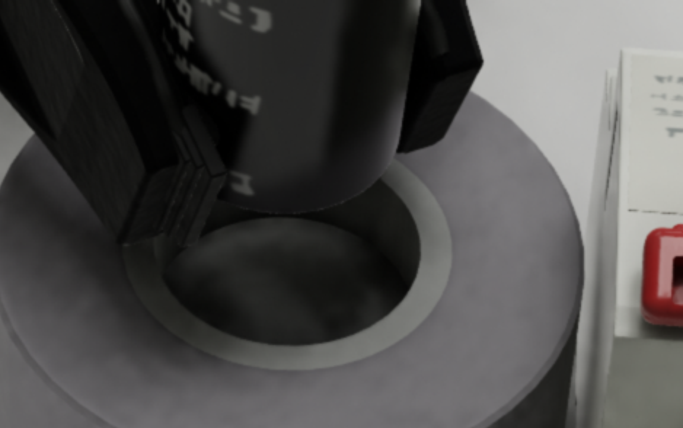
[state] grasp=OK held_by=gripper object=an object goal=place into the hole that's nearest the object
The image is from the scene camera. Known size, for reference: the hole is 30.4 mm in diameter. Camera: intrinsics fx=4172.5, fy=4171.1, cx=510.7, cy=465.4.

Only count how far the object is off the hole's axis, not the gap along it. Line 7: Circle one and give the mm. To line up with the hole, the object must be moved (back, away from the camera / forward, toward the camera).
Forward, toward the camera, 1.1 mm

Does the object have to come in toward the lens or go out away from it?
in

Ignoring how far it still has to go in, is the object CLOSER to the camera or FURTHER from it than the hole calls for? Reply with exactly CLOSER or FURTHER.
FURTHER

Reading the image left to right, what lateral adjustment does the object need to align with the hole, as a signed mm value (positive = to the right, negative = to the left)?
+2.1 mm

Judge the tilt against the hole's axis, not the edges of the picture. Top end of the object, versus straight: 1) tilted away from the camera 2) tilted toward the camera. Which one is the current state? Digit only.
2

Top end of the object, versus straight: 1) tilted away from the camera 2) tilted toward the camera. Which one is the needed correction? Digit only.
1

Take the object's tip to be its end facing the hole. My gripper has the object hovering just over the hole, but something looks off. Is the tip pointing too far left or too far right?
Too far left.
